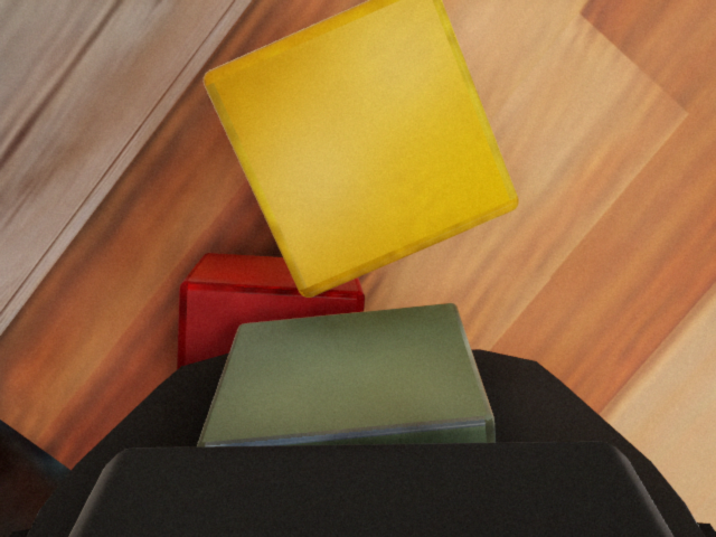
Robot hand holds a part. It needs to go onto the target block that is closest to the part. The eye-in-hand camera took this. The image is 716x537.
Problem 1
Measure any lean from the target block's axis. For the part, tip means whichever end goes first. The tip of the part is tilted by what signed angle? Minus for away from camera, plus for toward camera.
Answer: +10.4°
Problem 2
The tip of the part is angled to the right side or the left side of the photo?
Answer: It is angled to the right side.
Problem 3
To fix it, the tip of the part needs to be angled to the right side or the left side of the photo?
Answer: It needs to be angled to the left side.
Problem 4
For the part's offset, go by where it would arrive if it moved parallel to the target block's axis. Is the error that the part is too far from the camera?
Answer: No
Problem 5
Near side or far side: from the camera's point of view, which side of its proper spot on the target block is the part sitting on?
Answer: Near side
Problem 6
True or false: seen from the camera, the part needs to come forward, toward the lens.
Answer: False
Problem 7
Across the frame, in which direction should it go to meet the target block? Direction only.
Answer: left
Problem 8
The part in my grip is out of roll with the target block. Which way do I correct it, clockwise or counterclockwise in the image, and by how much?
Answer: Clockwise, by 10.9°.
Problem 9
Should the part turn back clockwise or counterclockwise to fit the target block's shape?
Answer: clockwise
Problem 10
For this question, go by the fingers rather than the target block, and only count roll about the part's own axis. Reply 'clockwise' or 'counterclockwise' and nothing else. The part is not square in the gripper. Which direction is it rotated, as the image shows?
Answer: counterclockwise
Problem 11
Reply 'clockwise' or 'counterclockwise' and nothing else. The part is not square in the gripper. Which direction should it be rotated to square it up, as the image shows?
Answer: clockwise
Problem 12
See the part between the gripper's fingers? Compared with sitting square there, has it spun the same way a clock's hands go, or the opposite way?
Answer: It has spun the opposite way to a clock's hands, by 5.6°.
